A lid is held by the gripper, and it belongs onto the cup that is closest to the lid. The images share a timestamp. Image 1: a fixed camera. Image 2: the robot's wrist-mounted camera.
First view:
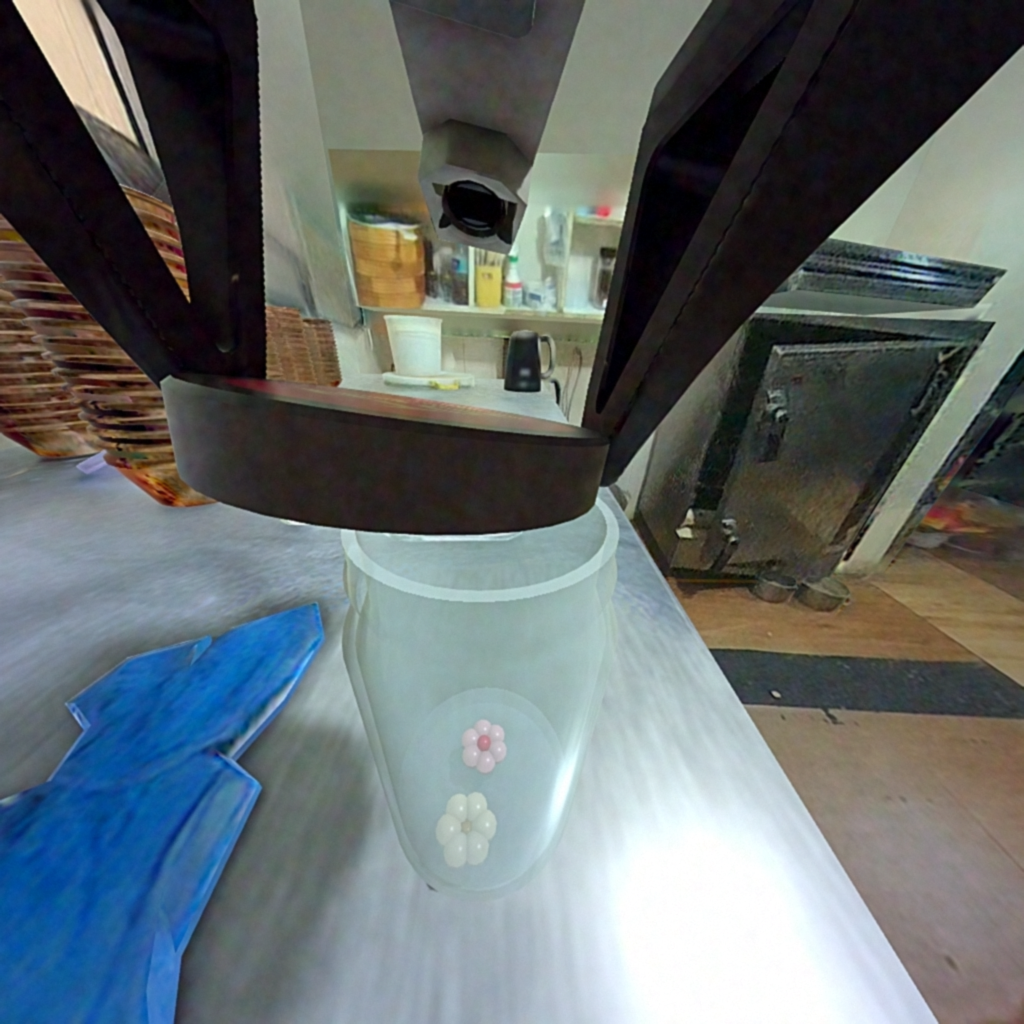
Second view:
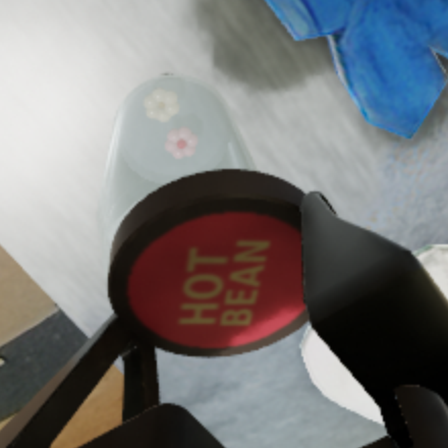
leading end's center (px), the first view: (423, 463)
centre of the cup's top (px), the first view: (485, 509)
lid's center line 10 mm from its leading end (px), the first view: (426, 414)
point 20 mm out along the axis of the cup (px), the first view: (485, 421)
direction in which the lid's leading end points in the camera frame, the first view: [-0.15, 0.93, 0.32]
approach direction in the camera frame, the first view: [-0.04, 0.88, 0.46]
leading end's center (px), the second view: (220, 256)
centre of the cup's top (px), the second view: (189, 260)
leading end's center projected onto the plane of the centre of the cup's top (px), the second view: (216, 236)
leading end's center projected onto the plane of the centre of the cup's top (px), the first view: (427, 511)
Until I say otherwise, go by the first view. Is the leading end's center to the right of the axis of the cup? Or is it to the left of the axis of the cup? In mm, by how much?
left, 13.0 mm
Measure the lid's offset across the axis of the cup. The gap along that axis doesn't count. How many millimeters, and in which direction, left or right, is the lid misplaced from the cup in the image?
13.0 mm, left
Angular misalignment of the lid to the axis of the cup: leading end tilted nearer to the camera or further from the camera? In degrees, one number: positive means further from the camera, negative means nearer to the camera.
-7
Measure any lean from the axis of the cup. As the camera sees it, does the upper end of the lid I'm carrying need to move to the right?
No
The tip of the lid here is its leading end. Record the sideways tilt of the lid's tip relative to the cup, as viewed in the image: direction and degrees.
Left, 8°
